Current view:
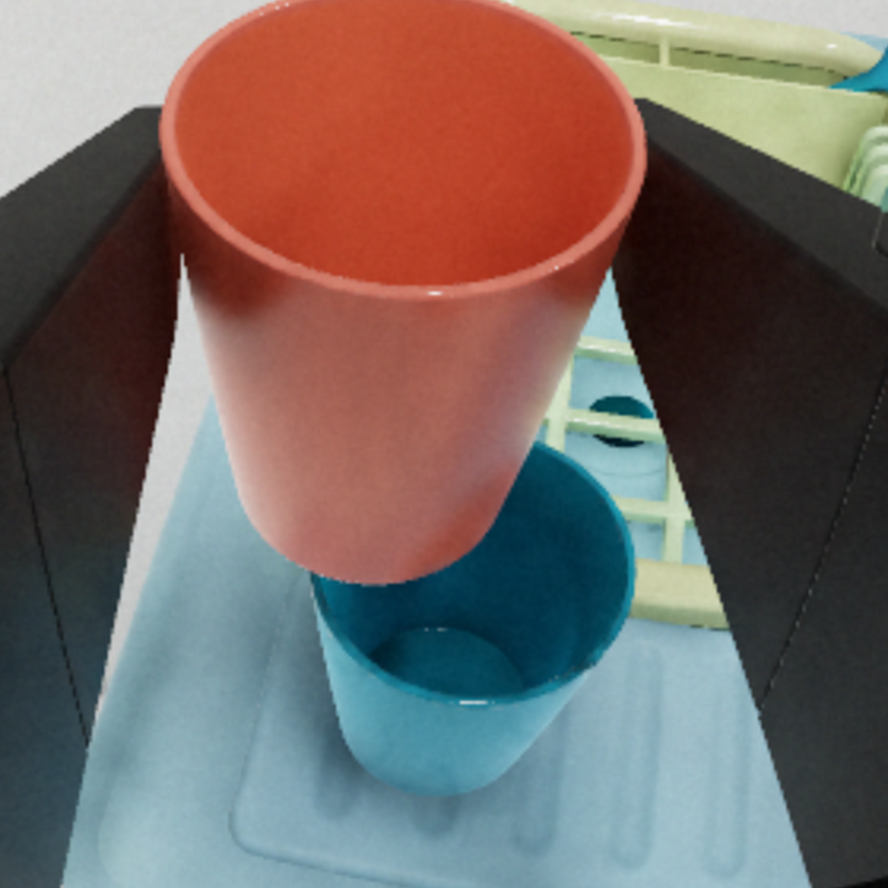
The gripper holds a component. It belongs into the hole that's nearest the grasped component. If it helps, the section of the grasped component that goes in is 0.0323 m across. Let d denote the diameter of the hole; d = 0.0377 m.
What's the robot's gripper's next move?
Shift the component 13.7 mm to the right. Then push it straight in.
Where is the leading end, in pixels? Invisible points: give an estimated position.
(370, 471)
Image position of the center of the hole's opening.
(474, 557)
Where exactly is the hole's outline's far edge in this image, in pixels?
(488, 434)
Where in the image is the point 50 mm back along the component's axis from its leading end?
(403, 142)
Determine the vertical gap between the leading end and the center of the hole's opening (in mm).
15.9 mm
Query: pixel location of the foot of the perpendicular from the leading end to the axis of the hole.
(490, 491)
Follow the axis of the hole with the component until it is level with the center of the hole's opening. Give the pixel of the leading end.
(365, 538)
